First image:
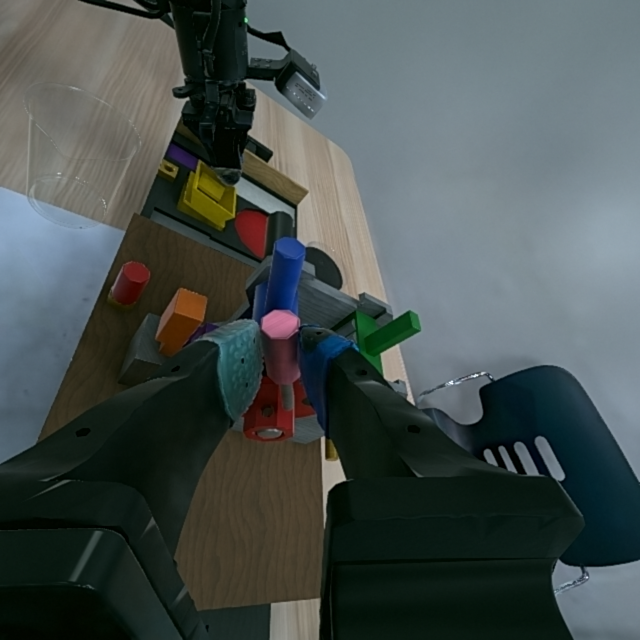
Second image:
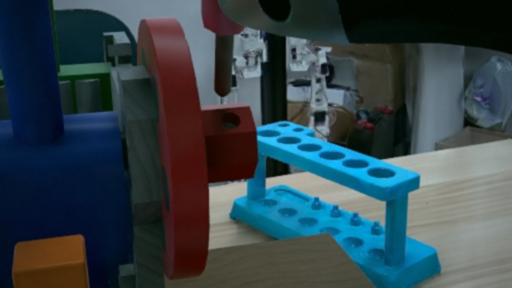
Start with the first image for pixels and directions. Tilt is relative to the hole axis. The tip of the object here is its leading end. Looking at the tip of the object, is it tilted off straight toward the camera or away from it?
Toward

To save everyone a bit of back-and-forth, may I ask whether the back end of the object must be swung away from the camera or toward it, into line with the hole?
Toward

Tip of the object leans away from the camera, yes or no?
No

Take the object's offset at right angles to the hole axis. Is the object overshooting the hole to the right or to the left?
right

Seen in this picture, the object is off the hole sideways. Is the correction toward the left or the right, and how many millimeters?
Toward the left, 9.1 mm

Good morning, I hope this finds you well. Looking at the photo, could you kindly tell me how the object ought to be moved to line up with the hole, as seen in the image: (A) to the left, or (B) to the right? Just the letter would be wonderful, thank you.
A

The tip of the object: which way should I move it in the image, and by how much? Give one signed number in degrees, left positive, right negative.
-2°

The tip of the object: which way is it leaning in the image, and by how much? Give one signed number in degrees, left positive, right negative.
2°

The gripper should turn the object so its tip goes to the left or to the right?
So the tip goes to the right.
